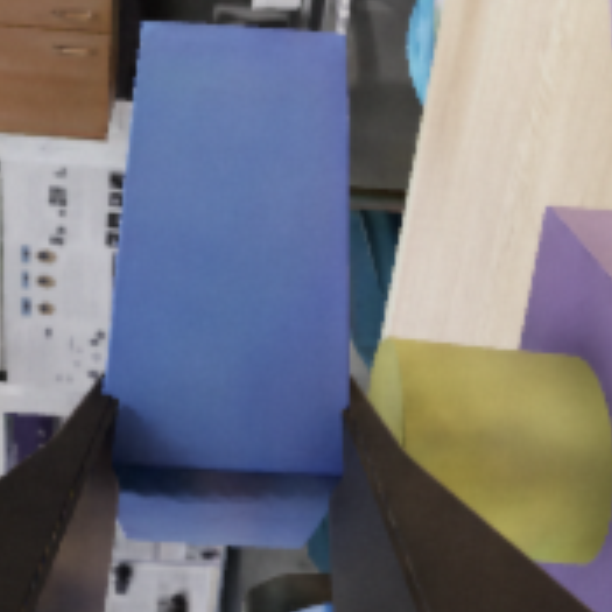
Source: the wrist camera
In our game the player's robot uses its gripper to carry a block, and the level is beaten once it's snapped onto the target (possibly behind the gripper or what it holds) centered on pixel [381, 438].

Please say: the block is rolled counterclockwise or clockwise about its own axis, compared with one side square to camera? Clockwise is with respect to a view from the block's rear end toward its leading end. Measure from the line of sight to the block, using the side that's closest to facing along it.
counterclockwise

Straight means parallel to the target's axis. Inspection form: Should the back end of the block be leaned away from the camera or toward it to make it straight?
The back end should be leaned 2° toward the camera.

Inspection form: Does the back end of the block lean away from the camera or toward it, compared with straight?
The back end leans 2° away from the camera.

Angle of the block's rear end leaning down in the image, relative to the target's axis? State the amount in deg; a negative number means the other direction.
1

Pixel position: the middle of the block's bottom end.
(323, 308)

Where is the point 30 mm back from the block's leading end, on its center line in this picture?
(166, 301)

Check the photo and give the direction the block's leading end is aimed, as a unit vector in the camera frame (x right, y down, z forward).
[1.00, 0.06, 0.04]

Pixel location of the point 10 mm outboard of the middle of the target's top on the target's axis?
(329, 436)

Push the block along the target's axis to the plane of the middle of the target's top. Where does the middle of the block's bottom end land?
(388, 312)

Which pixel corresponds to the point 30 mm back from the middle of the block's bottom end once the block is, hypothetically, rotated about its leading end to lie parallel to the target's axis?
(166, 298)

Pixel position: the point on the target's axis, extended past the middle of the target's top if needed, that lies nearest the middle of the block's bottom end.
(316, 435)
